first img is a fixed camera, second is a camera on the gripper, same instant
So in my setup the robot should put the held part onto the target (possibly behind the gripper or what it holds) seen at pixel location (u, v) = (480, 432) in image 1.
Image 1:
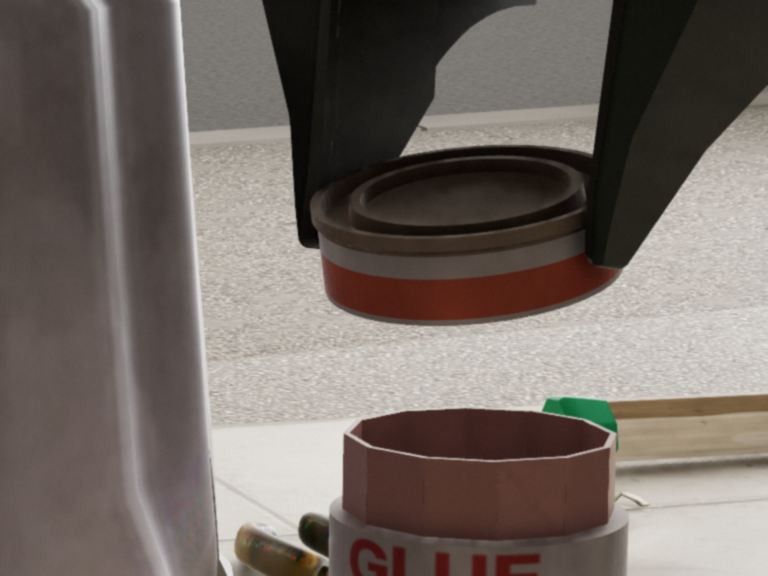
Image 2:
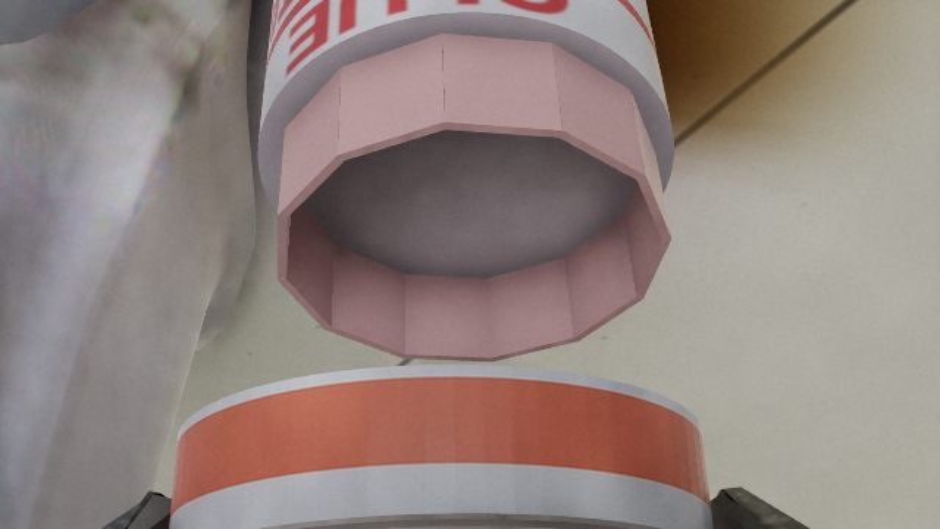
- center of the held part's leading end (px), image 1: (473,274)
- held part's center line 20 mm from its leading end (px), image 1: (465,189)
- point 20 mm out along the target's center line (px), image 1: (482,344)
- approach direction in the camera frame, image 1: [-0.02, 0.99, 0.15]
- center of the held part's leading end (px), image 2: (442,450)
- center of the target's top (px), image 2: (472,260)
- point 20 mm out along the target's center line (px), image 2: (477,371)
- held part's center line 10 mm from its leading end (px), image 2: (443,526)
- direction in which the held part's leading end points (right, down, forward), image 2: [-0.02, -0.91, 0.42]
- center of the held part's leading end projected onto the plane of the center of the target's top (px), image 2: (437,243)
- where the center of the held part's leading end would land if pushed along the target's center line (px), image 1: (470,426)
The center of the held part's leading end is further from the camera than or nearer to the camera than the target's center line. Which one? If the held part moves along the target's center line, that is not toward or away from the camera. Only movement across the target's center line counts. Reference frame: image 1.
further
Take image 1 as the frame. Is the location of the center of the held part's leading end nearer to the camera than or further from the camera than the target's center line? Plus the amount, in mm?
further, 7 mm
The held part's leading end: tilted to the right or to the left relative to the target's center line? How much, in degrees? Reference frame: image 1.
right, 7 degrees
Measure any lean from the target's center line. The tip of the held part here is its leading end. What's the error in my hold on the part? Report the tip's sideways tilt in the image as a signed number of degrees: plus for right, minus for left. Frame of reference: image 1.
7°
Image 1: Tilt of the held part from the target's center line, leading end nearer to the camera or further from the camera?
further
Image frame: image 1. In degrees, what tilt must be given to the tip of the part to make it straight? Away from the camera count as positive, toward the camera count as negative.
-10°
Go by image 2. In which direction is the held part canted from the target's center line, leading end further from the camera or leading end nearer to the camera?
nearer
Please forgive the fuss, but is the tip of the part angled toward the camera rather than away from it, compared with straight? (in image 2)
Yes
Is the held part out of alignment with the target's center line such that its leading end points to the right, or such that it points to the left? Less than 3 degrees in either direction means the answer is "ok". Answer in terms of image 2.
ok
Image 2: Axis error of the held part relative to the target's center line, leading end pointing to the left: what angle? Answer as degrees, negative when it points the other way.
-1
